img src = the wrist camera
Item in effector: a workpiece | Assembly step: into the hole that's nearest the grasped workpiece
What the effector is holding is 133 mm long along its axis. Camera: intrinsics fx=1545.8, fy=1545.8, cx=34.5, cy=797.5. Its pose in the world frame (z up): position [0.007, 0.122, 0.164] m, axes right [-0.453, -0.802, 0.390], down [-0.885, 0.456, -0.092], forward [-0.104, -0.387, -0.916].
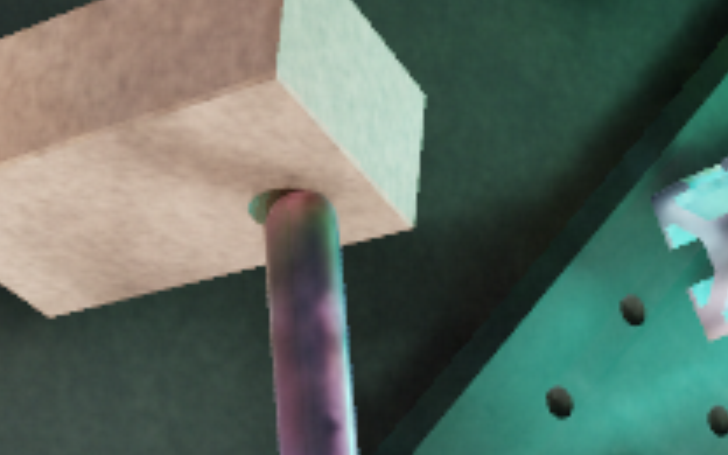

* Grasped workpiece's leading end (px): (299, 206)
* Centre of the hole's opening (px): (288, 209)
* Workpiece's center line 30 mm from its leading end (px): (316, 425)
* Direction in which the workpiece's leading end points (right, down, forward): [-0.03, -0.97, 0.23]
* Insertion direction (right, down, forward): [0.12, -0.98, 0.15]
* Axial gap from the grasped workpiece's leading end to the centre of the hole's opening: 2.3 mm
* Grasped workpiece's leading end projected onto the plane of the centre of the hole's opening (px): (301, 189)
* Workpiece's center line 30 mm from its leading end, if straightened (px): (277, 432)
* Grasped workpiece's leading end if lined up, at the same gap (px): (286, 225)

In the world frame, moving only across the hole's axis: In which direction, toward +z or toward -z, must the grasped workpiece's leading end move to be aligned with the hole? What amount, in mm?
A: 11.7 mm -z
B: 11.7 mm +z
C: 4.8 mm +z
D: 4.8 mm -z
D

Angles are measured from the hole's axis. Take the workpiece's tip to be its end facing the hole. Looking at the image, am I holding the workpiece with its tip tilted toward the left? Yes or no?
Yes

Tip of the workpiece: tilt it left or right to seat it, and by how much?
Right by 9°

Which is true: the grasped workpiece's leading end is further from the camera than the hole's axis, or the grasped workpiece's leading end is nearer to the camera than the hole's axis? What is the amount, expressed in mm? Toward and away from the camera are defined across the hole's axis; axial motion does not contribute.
Nearer, 4.8 mm

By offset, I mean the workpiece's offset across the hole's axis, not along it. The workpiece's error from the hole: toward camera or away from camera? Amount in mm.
Toward camera, 4.8 mm.

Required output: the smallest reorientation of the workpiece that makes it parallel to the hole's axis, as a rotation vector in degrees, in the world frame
[-5, -6, -6]

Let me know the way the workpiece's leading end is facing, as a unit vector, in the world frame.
[0.85, -0.51, -0.13]

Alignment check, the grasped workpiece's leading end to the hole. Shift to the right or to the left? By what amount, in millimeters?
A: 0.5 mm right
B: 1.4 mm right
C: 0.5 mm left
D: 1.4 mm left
D

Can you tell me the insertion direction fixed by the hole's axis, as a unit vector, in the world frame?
[0.80, -0.60, 0.00]
